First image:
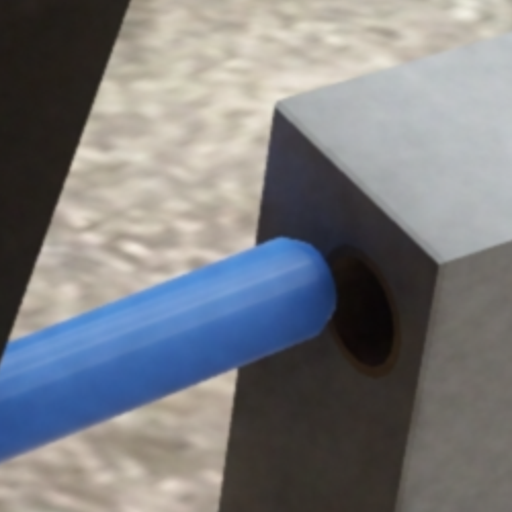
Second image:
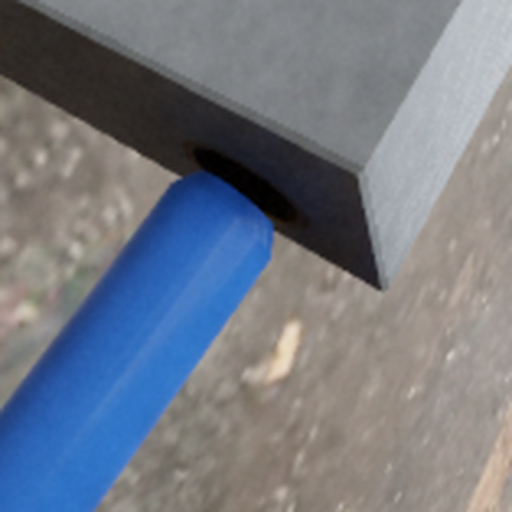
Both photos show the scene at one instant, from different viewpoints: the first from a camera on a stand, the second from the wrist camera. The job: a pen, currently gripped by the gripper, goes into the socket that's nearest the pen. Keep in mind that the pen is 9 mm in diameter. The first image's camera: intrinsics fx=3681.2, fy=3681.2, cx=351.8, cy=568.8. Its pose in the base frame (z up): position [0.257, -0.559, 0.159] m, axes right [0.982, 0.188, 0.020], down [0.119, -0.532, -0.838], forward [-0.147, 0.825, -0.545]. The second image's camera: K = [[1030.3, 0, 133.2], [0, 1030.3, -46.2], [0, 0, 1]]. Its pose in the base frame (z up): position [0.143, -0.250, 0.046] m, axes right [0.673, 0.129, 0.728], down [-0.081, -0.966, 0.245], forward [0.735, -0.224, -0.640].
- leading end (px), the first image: (313, 280)
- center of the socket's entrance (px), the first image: (360, 311)
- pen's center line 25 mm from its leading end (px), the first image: (66, 378)
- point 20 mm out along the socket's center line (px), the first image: (165, 375)
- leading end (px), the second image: (235, 200)
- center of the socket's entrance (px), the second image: (245, 185)
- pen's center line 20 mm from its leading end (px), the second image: (66, 431)
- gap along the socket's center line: 2.4 mm
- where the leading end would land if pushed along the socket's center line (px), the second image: (251, 173)
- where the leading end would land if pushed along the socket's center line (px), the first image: (336, 272)
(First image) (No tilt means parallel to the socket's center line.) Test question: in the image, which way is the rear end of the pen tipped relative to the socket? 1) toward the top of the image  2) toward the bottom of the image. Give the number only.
2
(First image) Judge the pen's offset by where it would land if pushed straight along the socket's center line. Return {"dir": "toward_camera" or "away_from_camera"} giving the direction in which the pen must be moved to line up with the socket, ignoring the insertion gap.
{"dir": "toward_camera"}
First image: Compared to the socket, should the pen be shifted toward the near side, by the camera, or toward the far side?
Toward the near side, 1.9 mm.
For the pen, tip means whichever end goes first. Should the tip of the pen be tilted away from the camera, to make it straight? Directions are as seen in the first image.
Yes
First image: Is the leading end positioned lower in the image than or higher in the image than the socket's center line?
higher
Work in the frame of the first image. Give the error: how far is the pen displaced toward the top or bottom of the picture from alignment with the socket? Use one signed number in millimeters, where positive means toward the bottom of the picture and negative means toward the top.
-3.8 mm
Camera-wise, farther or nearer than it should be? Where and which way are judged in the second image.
Nearer
